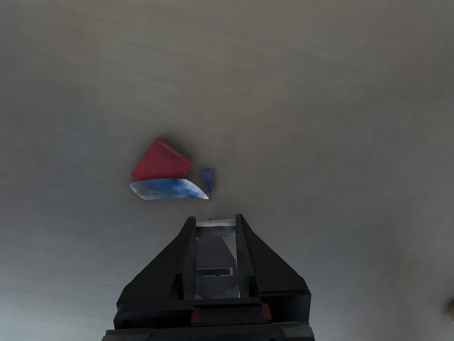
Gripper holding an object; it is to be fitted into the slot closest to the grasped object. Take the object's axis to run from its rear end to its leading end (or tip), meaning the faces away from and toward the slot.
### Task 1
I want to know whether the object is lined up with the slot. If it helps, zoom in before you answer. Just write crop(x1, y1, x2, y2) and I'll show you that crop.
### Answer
crop(170, 200, 270, 300)
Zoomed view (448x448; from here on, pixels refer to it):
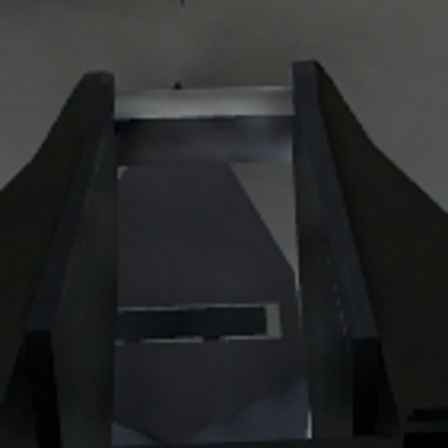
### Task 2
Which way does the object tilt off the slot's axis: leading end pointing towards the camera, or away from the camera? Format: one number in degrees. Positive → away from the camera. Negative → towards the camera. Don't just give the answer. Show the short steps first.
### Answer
If it were straight, the object would be seen about 55° from end-on
It's seen about 41° from end-on
Its rear end leans 55 - 41 = 14° towards the camera, so its leading end points away from the camera
Answer: 14
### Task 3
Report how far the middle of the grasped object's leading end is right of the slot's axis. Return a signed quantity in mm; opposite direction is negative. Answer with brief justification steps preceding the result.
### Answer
Leading end at x=209, y=149, slot at x=177, y=323
Gap along the axis ≈ 32.0 mm
Pushed straight in, it lands at x=210, y=303
Its miss has a component of 33.2 px right
Scale that way ≈ 5.73 px/mm
Offset = 33.2 / 5.73 = 5.8 mm
Answer: 5.8
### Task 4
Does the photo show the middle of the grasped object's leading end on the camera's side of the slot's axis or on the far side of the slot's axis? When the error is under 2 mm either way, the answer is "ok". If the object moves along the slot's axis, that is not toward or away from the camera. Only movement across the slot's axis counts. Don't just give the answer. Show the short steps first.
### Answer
Leading end at x=209, y=149, slot at x=177, y=323
Gap along the axis ≈ 32.0 mm
Pushed straight in, it lands at x=210, y=303
Its miss has a component of 19.6 px away from the camera
Scale that way ≈ 4.23 px/mm
Offset = 19.6 / 4.23 = 4.6 mm
Answer: Far side
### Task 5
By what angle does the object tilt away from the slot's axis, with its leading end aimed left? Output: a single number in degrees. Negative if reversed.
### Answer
-1
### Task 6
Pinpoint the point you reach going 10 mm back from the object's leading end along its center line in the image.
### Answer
x=208, y=107
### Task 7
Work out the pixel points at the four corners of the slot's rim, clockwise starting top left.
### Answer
x=87, y=312, x=265, y=305, x=268, y=335, x=84, y=343
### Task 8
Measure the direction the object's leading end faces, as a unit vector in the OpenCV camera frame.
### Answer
[-0.01, 0.82, 0.57]
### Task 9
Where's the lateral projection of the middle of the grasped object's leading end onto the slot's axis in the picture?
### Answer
x=174, y=167
